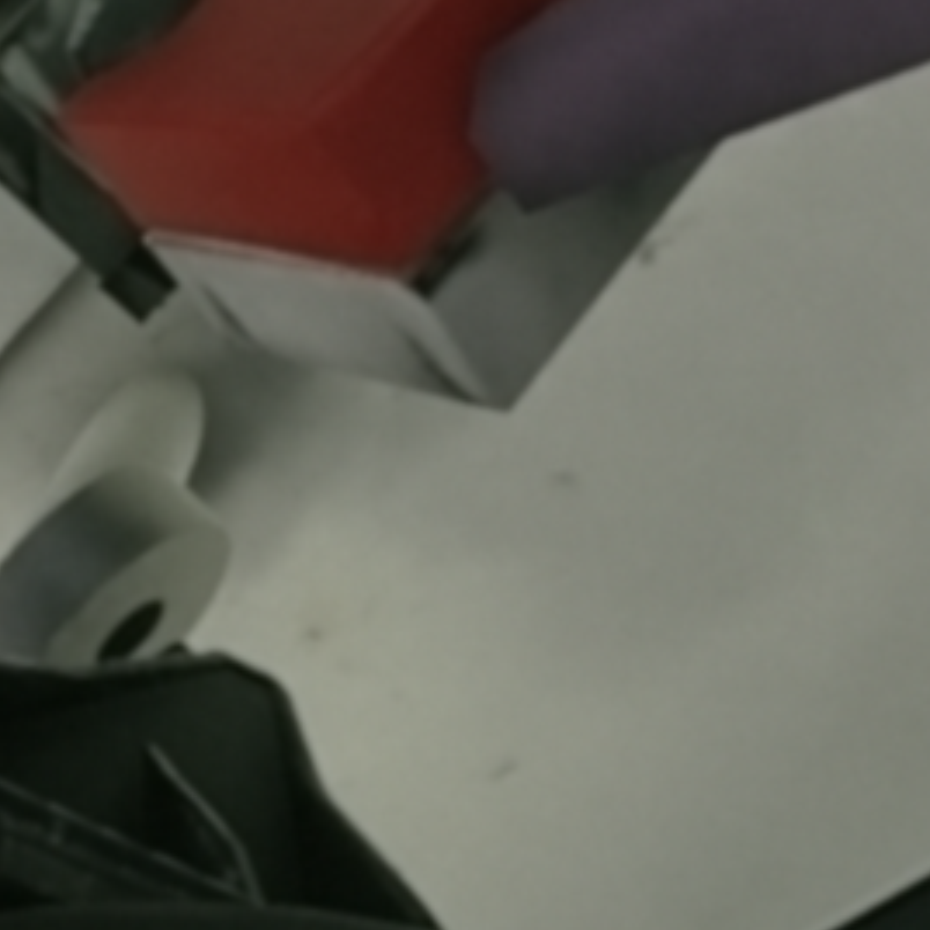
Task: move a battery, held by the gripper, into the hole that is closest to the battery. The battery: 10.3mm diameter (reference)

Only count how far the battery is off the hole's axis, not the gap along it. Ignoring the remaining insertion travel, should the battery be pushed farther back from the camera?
Yes.
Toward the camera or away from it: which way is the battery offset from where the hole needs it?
Toward
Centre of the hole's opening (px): (130, 635)
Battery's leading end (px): (154, 659)
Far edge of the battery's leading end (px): (161, 667)
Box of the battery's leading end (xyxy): [129, 633, 178, 685]
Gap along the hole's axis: 8.4 mm
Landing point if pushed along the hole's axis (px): (117, 618)
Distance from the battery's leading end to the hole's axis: 9.0 mm
